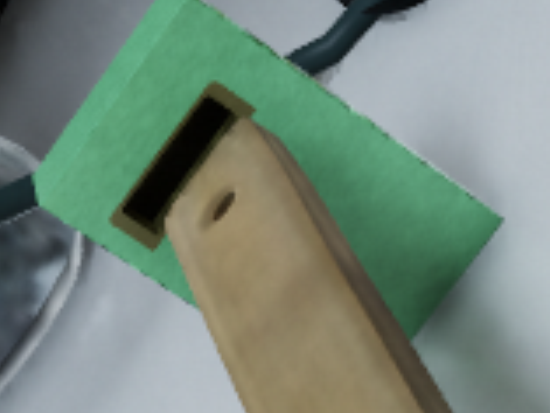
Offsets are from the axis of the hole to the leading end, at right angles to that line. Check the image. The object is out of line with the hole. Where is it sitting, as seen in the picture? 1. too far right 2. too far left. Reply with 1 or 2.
1

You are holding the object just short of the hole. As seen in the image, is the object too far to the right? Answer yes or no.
Yes

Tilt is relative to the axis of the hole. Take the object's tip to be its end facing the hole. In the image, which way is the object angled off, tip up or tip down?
Tip up
